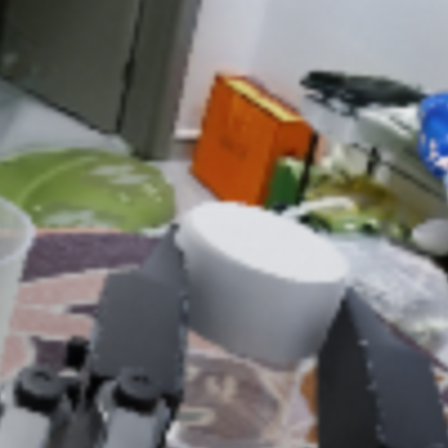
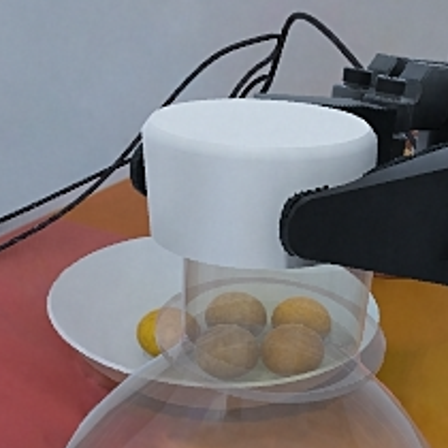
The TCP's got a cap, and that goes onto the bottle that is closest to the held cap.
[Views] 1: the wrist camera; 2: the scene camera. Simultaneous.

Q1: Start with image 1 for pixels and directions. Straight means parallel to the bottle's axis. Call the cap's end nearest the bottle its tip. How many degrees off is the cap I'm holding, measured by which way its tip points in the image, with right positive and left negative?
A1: -7°

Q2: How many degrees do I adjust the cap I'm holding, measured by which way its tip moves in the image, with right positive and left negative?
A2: 7°

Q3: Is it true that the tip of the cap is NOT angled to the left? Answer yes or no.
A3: no

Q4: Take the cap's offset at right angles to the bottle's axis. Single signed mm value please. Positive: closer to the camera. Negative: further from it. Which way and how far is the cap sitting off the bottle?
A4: -3.1

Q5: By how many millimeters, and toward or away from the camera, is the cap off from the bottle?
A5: 3.1 mm away from the camera.
